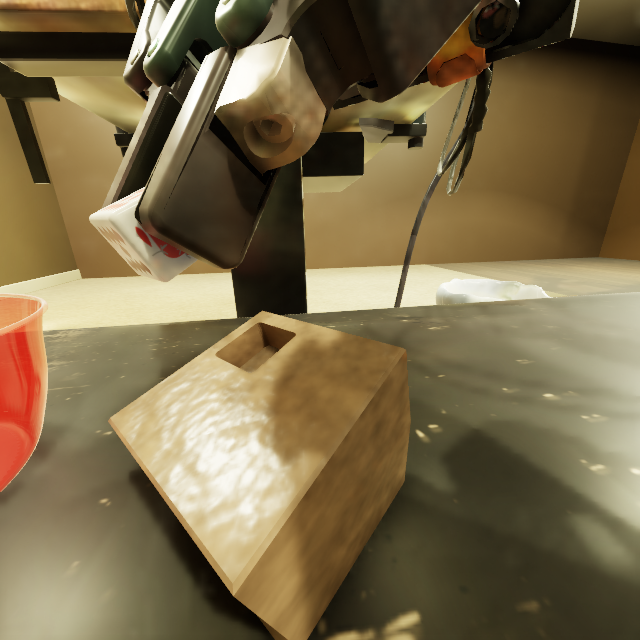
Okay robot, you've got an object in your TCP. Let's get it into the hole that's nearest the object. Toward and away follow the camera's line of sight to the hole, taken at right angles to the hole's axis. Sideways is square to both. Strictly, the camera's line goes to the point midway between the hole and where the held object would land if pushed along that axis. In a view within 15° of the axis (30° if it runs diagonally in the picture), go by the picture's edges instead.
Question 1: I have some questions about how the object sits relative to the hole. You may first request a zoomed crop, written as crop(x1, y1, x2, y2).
crop(80, 110, 390, 420)
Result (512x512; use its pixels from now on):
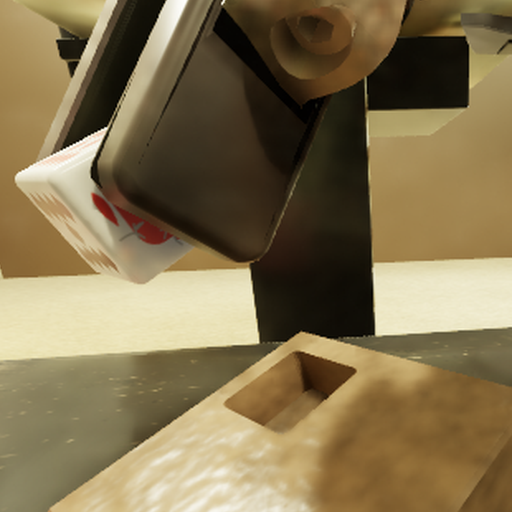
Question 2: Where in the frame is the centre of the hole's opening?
[289, 387]
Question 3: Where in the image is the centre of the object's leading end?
[164, 249]
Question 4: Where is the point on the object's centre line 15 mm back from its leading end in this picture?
[89, 151]
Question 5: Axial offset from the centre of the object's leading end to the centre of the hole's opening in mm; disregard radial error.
26.3 mm
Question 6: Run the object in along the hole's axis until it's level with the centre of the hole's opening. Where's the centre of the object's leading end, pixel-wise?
[234, 387]
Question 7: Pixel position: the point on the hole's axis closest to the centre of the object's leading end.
[227, 241]
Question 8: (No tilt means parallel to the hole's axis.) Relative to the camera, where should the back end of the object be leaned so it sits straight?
Away from the camera
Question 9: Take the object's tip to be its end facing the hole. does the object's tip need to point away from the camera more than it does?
no
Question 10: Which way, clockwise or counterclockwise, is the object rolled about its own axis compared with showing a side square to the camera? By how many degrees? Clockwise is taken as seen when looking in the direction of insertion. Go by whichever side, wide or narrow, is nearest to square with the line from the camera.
counterclockwise, 18.1 degrees
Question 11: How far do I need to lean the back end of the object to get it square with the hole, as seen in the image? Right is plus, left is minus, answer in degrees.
9.5°
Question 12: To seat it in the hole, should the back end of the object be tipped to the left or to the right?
right
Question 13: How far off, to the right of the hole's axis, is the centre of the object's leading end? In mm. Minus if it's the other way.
-8.4
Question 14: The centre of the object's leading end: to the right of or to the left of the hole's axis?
left
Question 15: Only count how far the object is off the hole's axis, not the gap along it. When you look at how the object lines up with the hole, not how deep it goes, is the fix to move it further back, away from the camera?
No
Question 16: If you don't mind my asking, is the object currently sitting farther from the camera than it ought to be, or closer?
farther
